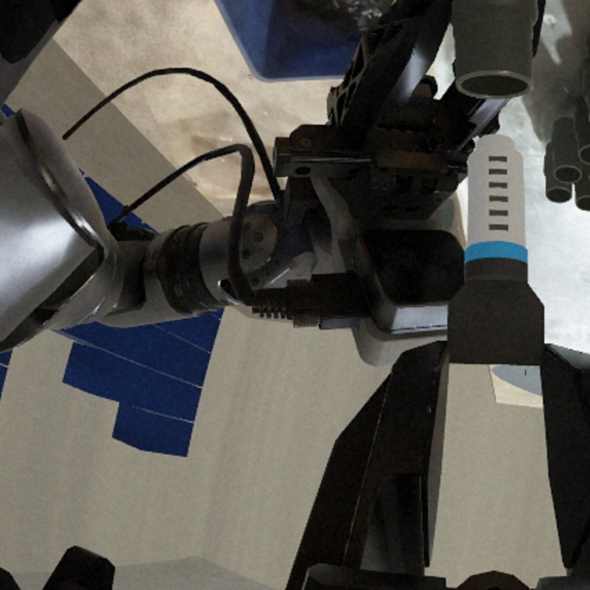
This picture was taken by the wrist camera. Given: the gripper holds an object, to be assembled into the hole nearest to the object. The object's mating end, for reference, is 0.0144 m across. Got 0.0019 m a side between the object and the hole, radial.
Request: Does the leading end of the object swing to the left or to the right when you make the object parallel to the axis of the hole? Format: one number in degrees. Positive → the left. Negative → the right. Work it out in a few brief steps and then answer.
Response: Leading end at (495, 143)
50 mm back along its center line: (495, 331)
If it were straight, that would be at (493, 328)
The difference has a component of 2.6 px to the right
At about 3.91 px/mm, that's 2.6 / 3.91 = 0.7 mm
Its tail end leans asin(0.7 / 50) = 1° that way, so its leading end points to the left
Final answer: -1
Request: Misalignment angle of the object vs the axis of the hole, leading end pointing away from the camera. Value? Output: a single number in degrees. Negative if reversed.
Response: 17
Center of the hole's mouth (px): (494, 87)
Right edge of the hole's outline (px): (528, 88)
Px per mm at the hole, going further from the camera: 1.2
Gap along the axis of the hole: 15.9 mm
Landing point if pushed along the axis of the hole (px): (494, 88)
